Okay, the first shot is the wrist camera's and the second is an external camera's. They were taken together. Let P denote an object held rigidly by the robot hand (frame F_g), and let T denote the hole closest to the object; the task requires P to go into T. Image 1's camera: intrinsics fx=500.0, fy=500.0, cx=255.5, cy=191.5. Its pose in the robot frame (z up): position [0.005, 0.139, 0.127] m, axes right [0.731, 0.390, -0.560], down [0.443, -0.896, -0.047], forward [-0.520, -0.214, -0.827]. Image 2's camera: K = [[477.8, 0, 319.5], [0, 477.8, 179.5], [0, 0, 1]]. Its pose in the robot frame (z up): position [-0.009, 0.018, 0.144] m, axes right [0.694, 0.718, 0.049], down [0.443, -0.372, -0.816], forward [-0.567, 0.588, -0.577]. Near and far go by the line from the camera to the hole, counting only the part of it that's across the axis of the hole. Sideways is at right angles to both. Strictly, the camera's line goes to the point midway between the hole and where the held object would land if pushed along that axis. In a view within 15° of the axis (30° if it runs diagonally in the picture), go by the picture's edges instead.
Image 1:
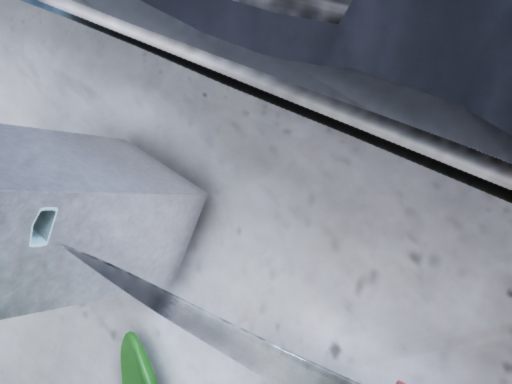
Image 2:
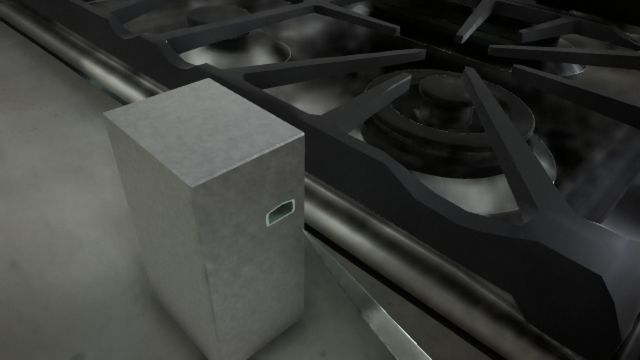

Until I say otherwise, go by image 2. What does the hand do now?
Tilt the object's rear end 11 degrees up in the image and 16 degrees toward the camera, pivoting on its leading end. Then push it straight in.
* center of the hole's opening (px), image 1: (42,227)
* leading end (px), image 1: (59,243)
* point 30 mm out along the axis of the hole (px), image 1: (116,296)
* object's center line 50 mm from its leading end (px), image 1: (250,350)
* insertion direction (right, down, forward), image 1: [-0.73, -0.44, 0.52]
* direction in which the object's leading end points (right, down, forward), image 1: [-0.88, -0.42, 0.22]
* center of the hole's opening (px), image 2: (280,211)
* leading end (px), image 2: (298,225)
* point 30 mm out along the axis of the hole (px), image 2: (358,269)
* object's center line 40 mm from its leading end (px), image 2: (399,341)
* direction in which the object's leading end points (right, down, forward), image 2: [-0.65, -0.68, 0.34]
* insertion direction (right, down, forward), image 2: [-0.69, -0.44, 0.57]
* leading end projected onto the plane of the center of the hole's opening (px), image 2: (280,212)
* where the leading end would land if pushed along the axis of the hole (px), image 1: (43,227)

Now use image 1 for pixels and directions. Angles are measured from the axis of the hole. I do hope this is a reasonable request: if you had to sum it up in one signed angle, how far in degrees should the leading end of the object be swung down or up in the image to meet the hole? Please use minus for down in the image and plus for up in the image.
+12°
